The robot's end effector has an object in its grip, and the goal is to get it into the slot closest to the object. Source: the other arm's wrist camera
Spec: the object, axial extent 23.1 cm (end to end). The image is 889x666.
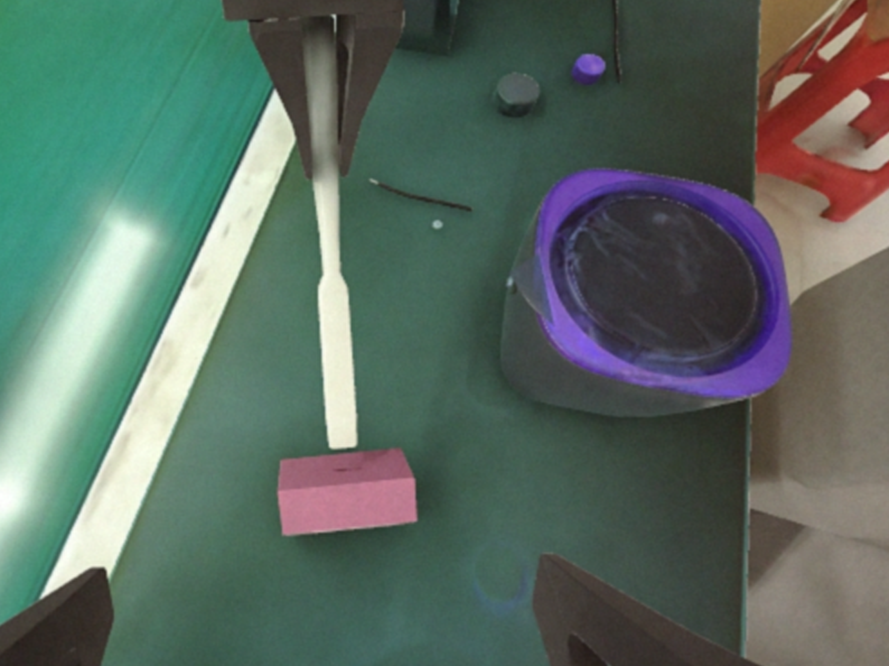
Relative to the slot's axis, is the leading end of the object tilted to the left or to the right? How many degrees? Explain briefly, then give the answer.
Leading end at (343,447)
50 mm back along its center line: (337,366)
If it were straight, that would be at (336,367)
The difference has a component of 1.5 px to the right
At about 1.74 px/mm, that's 1.5 / 1.74 = 0.9 mm
Its back end leans asin(0.9 / 50) = 1° that way, so its leading end points to the left
Answer: left, 1°

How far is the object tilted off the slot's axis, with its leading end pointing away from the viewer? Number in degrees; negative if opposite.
-2

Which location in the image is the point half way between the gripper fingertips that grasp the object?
(325,174)

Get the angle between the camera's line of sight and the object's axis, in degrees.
68°

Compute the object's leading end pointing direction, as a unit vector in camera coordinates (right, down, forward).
[0.08, 0.98, 0.20]

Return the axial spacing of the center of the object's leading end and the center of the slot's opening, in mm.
13.0 mm

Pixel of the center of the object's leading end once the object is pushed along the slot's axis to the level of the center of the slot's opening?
(344,467)
